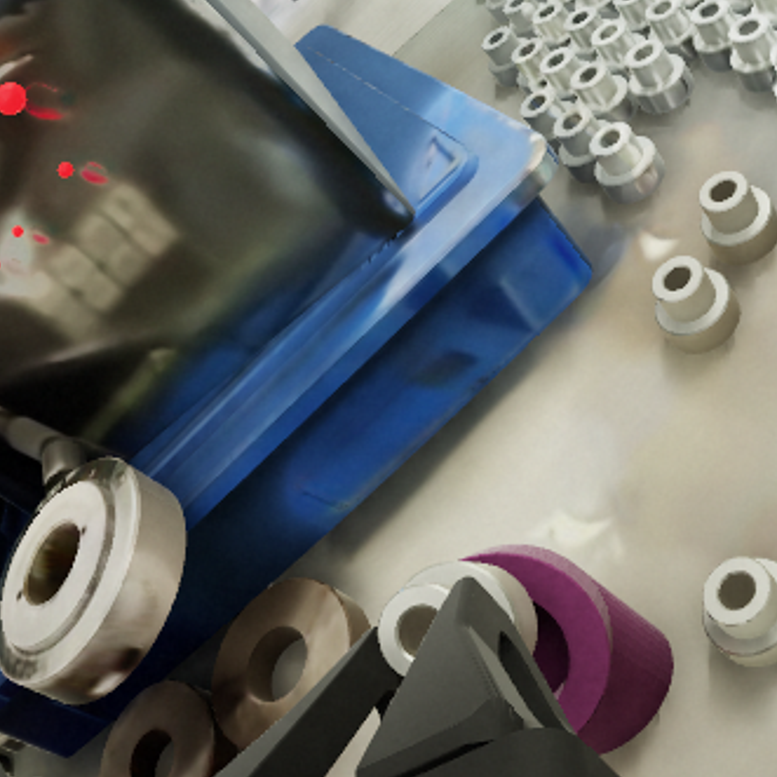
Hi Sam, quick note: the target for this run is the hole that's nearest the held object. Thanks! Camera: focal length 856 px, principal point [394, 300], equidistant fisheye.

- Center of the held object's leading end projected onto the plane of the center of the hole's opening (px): [478, 623]
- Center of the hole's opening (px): [498, 661]
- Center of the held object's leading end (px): [473, 628]
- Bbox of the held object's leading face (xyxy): [412, 563, 537, 694]
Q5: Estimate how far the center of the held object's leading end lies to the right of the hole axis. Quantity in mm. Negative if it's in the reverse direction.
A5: -4.6
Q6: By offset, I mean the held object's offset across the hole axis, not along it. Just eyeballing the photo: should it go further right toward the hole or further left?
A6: It should go further right.
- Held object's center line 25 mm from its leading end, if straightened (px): [450, 649]
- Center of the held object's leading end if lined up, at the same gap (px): [494, 667]
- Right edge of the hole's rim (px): [569, 661]
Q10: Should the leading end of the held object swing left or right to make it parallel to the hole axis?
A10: Left
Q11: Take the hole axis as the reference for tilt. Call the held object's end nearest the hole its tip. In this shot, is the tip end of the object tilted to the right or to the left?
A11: It's tilted to the right.
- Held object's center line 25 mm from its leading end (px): [423, 633]
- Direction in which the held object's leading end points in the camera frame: [0.46, 0.30, 0.84]
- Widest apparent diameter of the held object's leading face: 132 px
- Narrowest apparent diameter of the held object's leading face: 124 px
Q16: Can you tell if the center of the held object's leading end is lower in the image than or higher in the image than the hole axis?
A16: Higher
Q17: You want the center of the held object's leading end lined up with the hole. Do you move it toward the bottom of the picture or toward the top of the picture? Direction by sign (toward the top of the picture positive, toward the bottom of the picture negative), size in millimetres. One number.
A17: -8.7
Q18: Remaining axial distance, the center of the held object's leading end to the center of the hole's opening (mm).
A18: Hard to tell from nearly end-on: probably 0 to 15 mm. A look from the side would settle it.
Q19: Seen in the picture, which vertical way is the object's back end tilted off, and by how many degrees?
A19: Up, 7°
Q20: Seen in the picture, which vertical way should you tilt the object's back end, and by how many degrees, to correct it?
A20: Down, 7°
